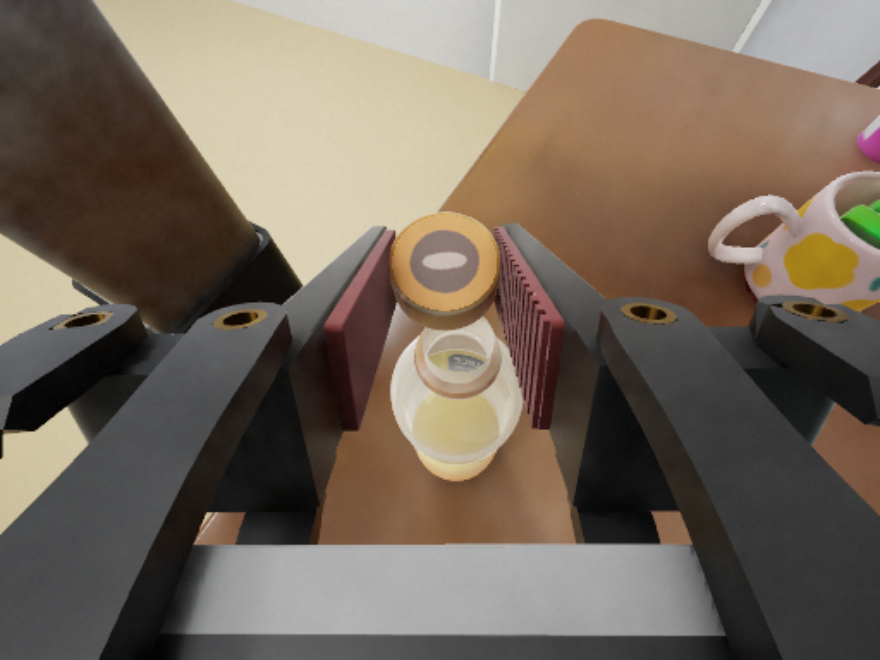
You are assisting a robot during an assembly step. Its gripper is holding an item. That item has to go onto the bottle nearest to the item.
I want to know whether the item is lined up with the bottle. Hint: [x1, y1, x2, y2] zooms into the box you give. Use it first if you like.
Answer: [300, 140, 600, 440]
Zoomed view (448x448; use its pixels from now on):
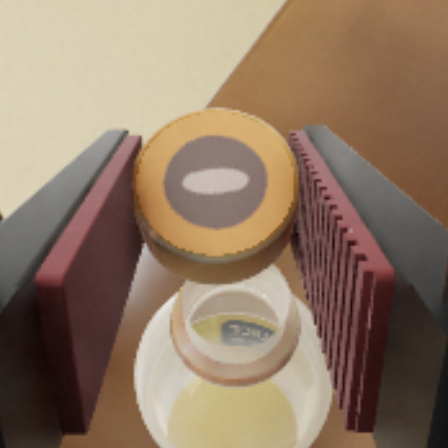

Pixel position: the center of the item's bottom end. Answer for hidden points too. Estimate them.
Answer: (216, 210)

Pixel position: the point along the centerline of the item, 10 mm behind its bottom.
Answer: (215, 189)

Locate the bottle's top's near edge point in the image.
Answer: (235, 377)

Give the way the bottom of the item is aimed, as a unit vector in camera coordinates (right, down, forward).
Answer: [0.03, 0.28, 0.96]

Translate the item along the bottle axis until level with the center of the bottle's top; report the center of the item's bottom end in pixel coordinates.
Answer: (218, 287)

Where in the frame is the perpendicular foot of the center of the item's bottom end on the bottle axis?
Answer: (237, 244)

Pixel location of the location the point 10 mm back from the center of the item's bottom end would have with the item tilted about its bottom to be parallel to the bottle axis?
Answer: (215, 182)

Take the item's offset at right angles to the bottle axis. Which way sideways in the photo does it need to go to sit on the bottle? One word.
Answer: right

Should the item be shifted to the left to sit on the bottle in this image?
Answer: No

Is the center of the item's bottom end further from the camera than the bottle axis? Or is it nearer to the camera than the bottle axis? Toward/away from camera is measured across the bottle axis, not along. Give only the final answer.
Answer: Further

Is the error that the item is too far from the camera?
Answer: Yes

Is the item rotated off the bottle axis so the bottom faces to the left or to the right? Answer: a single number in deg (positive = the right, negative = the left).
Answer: 0

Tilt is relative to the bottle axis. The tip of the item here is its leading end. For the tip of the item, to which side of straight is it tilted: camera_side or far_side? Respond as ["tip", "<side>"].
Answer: ["tip", "far_side"]

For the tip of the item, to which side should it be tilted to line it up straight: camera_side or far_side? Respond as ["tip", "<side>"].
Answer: ["tip", "camera_side"]
